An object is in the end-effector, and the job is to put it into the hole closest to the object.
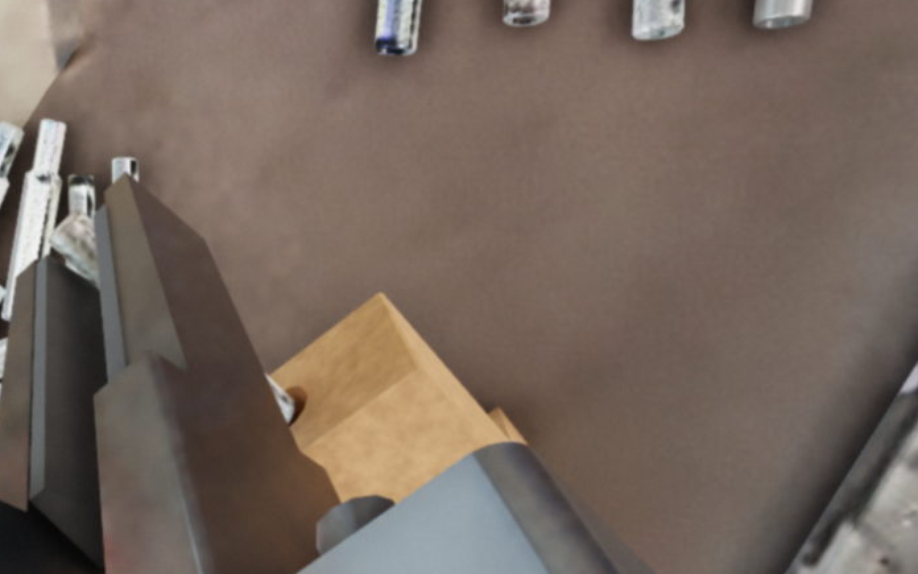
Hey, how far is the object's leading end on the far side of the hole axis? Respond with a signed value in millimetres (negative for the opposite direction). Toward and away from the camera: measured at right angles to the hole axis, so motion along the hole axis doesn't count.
-2.7

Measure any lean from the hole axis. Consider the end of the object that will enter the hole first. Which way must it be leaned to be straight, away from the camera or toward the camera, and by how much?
Away from the camera, 6°

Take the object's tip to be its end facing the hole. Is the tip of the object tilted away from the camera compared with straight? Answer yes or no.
no

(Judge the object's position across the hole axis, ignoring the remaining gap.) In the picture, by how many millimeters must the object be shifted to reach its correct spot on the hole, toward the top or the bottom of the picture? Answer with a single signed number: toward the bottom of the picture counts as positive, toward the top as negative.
-2.2 mm

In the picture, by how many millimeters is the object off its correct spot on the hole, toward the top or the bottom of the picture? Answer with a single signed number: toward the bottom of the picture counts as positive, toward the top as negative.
+2.2 mm
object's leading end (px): [274, 423]
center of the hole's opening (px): [282, 411]
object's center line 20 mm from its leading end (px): [179, 334]
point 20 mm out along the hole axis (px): [194, 327]
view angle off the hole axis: 60°
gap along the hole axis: 1.2 mm
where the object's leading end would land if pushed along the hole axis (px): [279, 427]
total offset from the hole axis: 3.4 mm
